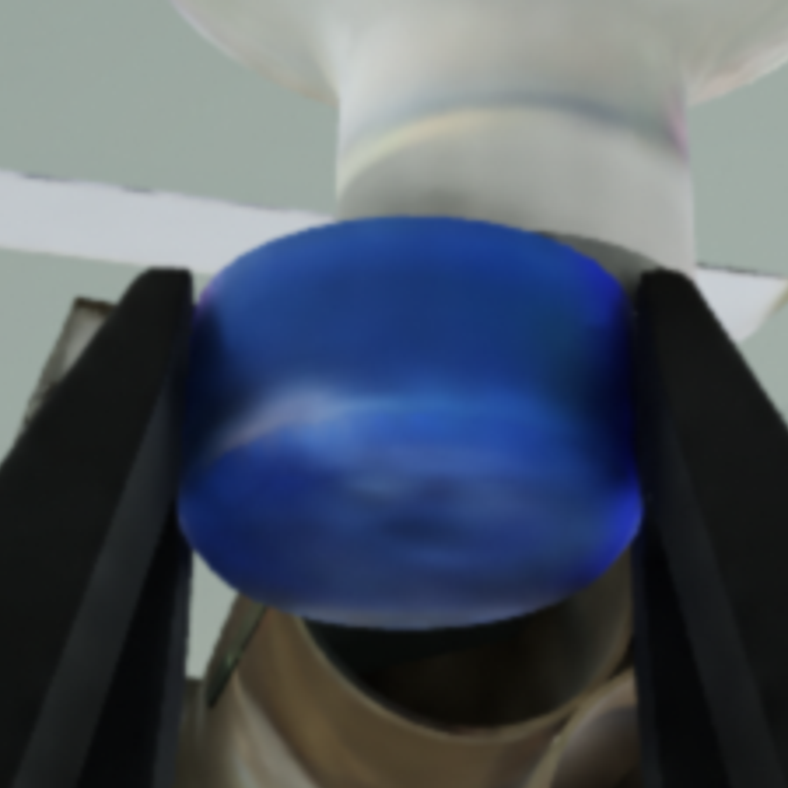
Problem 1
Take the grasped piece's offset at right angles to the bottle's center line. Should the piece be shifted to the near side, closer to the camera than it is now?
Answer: No

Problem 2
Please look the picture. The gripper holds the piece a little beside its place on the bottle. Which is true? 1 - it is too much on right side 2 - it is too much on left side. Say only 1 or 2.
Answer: 2
